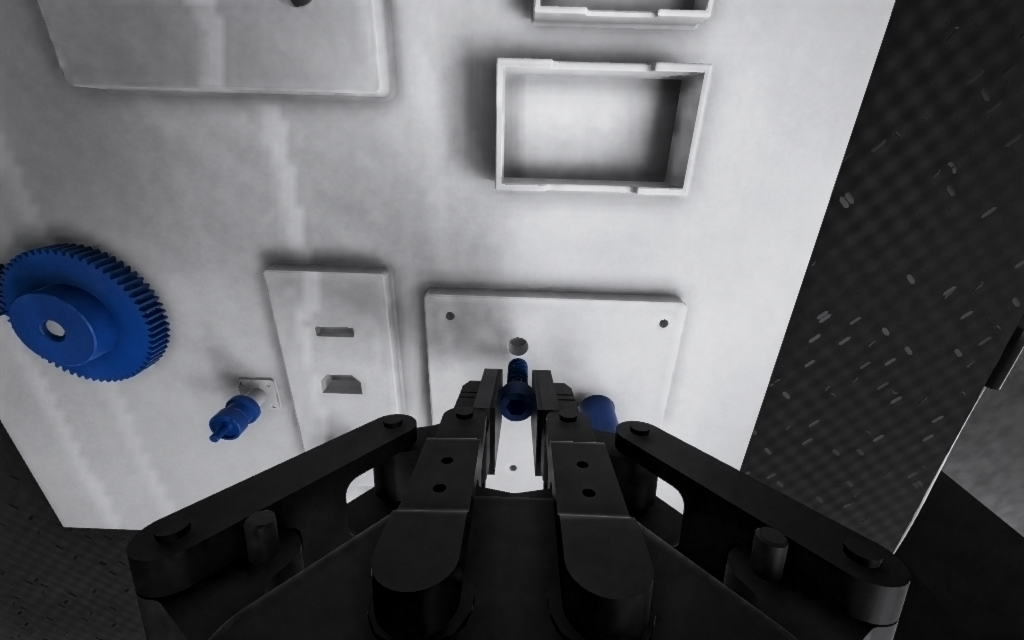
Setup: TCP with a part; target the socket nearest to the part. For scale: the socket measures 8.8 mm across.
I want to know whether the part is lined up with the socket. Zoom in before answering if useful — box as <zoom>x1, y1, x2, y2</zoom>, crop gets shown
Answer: <zoom>460, 320, 570, 430</zoom>
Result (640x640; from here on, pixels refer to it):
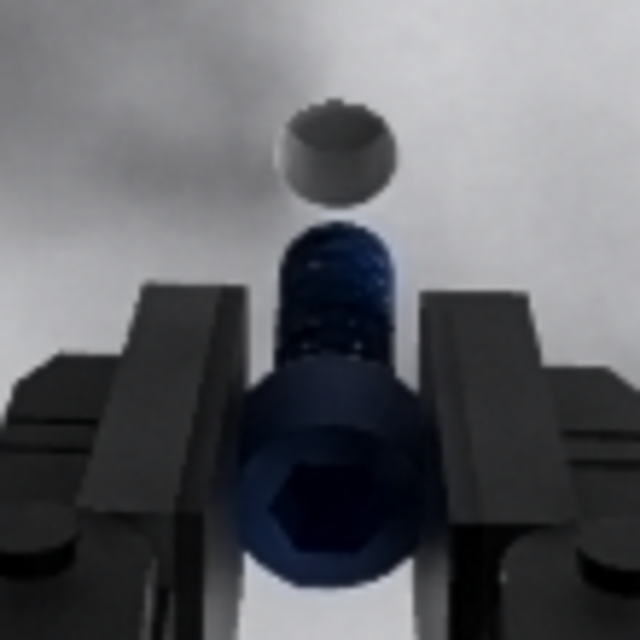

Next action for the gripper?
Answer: Shift the part 4.4 mm nearer to the camera. Then guide it straight in.
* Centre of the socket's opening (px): (336, 155)
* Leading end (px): (336, 268)
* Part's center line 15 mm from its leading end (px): (333, 387)
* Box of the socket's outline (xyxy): [277, 102, 395, 207]
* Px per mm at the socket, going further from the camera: 11.8
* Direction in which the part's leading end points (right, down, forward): [0.03, -0.43, 0.90]
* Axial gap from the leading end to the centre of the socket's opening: 9.0 mm
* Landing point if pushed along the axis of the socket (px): (337, 207)
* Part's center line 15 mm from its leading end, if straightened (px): (334, 384)
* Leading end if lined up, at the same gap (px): (335, 215)
